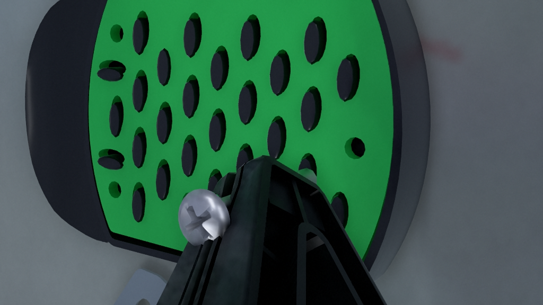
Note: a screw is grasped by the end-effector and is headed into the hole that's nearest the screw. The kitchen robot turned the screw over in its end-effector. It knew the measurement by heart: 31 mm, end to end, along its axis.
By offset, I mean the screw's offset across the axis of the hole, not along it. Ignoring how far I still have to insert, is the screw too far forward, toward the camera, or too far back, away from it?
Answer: It's too far back.
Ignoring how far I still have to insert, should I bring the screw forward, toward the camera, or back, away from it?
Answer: I should bring it forward.
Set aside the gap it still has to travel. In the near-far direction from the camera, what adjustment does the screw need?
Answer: Move it nearer the camera.
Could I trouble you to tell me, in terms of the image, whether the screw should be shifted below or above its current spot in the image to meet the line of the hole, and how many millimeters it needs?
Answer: Above, 2.7 mm
